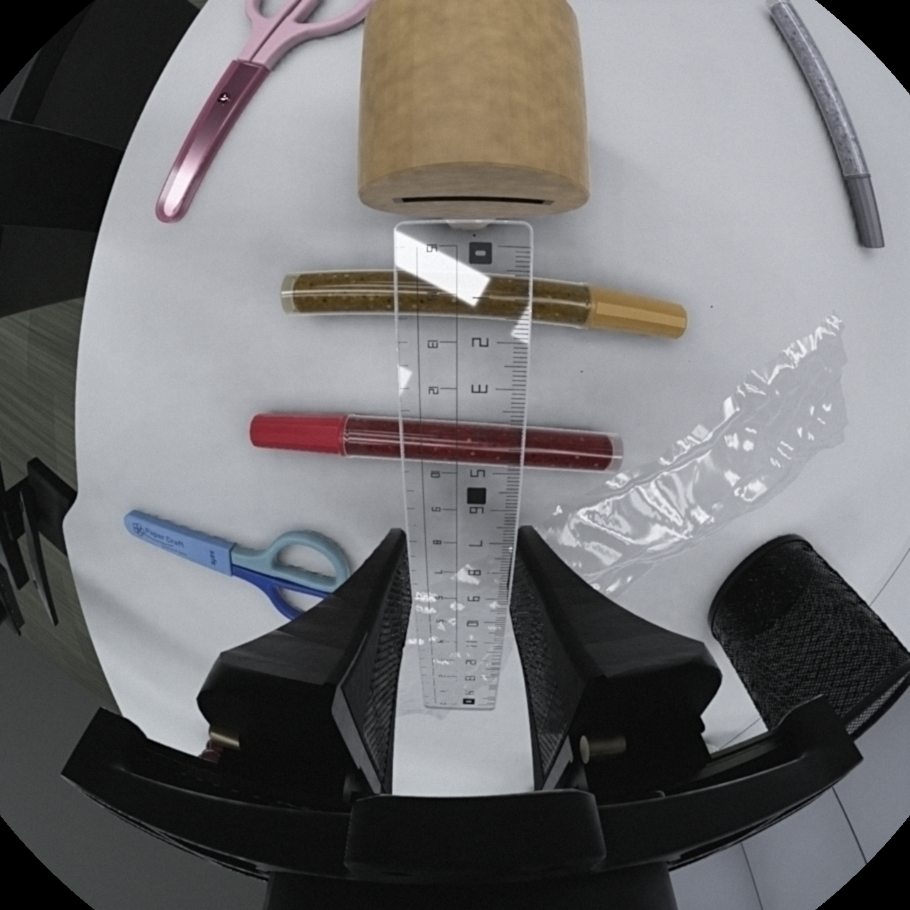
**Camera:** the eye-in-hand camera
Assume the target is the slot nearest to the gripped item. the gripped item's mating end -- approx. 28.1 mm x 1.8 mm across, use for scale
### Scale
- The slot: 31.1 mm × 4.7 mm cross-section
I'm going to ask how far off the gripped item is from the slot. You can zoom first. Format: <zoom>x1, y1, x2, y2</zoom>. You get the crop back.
<zoom>220, 100, 730, 610</zoom>
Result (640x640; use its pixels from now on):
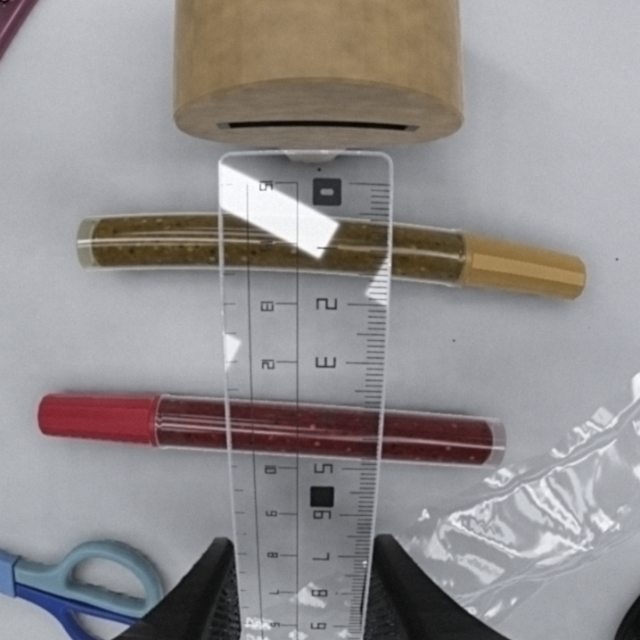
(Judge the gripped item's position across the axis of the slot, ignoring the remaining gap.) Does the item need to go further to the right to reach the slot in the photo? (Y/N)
Y
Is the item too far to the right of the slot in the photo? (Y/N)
N
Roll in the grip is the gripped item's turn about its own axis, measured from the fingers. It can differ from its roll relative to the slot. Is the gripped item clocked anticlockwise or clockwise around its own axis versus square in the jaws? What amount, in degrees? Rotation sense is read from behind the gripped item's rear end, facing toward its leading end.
anticlockwise, 3°
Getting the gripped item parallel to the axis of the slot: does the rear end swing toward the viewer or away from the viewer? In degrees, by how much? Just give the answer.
toward, 1°
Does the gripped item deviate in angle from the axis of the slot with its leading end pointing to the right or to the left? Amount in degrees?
0°
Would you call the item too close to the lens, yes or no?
Yes
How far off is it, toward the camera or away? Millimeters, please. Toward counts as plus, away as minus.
+7.2 mm
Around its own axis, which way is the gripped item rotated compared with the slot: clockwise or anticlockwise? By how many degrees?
anticlockwise, 3°
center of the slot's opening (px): x=318, y=123
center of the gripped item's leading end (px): x=305, y=150
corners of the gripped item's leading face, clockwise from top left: x=219, y=152, x=391, y=152, x=389, y=153, x=221, y=153
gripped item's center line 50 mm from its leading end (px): x=303, y=438
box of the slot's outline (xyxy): [227, 122, 409, 130]
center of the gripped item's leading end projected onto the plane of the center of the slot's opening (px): x=304, y=113
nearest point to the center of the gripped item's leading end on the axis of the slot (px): x=318, y=157
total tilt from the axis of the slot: 1°
